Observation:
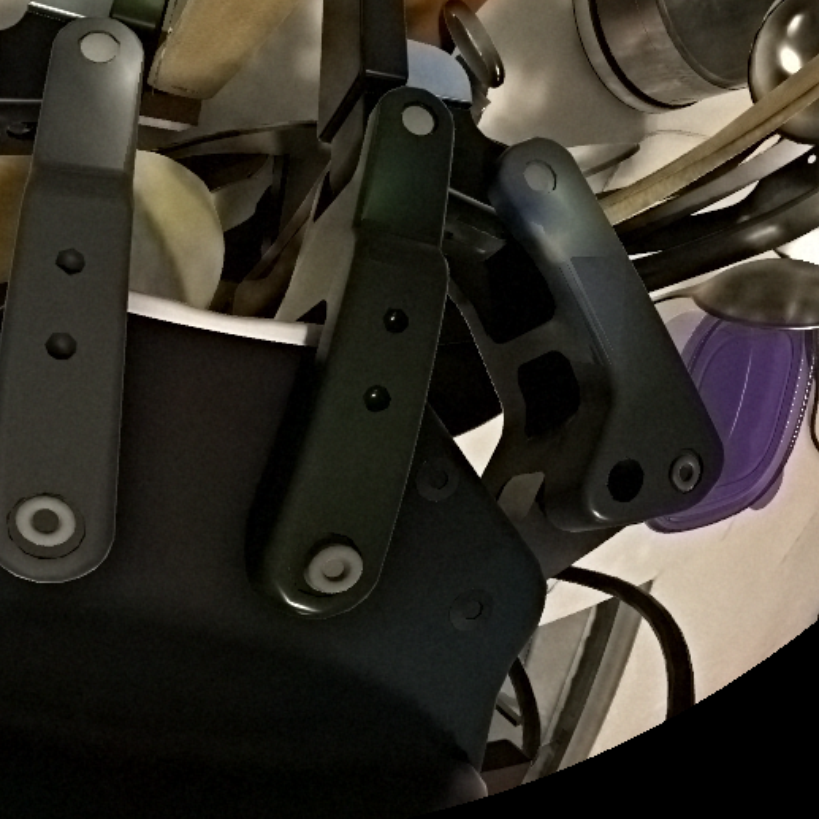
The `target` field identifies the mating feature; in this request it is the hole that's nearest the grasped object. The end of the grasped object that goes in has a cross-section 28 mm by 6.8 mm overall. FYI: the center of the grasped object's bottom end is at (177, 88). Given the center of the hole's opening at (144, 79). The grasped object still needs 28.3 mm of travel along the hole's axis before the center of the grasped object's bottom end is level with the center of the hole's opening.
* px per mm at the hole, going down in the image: 2.2
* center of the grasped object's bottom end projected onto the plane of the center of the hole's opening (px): (168, 94)
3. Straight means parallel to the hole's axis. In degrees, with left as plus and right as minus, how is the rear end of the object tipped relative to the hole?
+2.8°
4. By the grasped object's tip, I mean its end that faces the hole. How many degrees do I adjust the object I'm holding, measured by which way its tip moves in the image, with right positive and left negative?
-2.8°
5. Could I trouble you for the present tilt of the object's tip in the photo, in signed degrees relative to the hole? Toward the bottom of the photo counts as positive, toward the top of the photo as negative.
+3.2°
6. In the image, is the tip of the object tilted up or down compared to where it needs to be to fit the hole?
down
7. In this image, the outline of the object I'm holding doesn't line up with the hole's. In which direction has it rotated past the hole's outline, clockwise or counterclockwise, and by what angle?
Clockwise, 4.8°.
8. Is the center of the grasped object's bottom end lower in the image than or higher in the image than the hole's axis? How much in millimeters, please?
lower, 6.6 mm
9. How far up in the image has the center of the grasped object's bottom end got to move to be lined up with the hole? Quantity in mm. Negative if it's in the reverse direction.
6.6
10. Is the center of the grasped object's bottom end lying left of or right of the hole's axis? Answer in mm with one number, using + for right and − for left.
10.6
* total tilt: 4.2°
